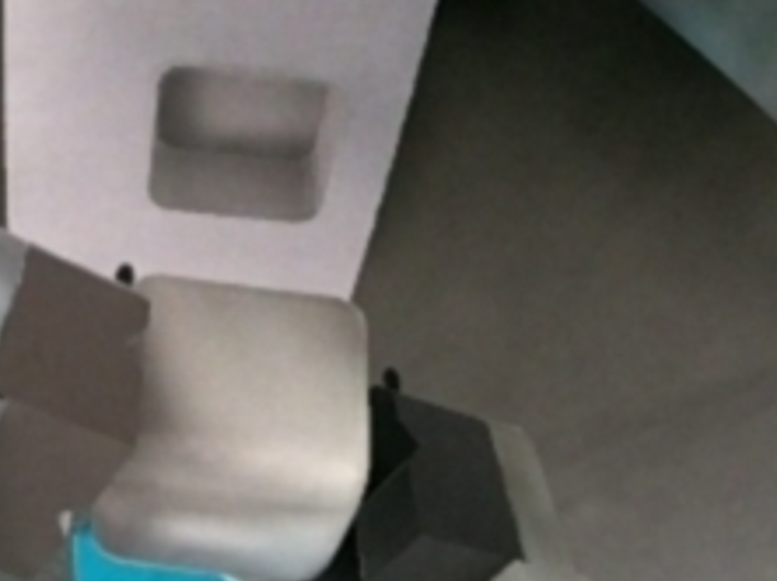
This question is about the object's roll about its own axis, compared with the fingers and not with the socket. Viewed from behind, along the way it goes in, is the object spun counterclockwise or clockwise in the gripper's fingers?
counterclockwise
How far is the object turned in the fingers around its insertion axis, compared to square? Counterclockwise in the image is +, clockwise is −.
21°
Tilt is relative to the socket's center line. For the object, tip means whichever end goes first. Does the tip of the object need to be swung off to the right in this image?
No.
